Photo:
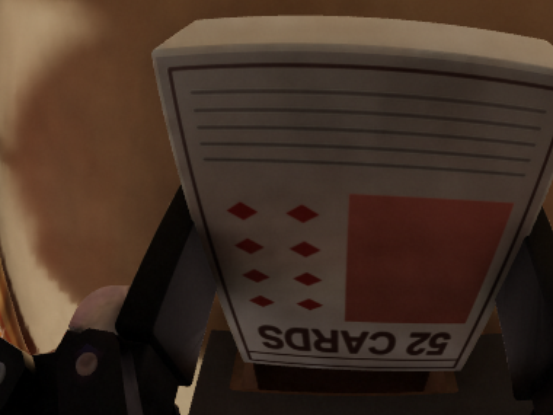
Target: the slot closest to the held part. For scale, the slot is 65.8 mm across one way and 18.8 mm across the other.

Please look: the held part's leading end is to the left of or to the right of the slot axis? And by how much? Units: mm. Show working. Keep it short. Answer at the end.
Leading end at (353, 344), slot at (344, 369)
Gap along the axis ≈ 13.1 mm
Pushed straight in, it lands at (351, 369)
Its miss has a component of 6.7 px to the right
Scale that way ≈ 3.07 px/mm
Offset = 6.7 / 3.07 = 2.2 mm
Final answer: Right, 2.2 mm
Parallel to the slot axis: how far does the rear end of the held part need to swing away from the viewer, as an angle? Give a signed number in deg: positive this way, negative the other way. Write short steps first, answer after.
If it were straight, the held part would be seen about 39° from end-on
It's seen about 30° from end-on
Its rear end leans 39 - 30 = 9° toward the viewer, so its leading end points away from the viewer
Final answer: 9
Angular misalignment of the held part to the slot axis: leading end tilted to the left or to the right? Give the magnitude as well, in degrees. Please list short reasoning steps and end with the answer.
Leading end at (353, 344)
50 mm back along its center line: (361, 223)
If it were straight, that would be at (365, 201)
The difference has a component of 3.0 px to the left
At about 4.63 px/mm, that's 3.0 / 4.63 = 0.6 mm
Its rear end leans asin(0.6 / 50) = 1° that way, so its leading end points to the right
Final answer: Right, 1°
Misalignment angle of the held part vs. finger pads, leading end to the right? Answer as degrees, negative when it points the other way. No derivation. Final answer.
0
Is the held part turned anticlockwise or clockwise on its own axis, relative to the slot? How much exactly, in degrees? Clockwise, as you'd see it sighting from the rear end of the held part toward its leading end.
Clockwise, 3°
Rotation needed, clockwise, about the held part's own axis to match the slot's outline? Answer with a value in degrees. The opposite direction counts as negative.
-3
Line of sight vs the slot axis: 35°
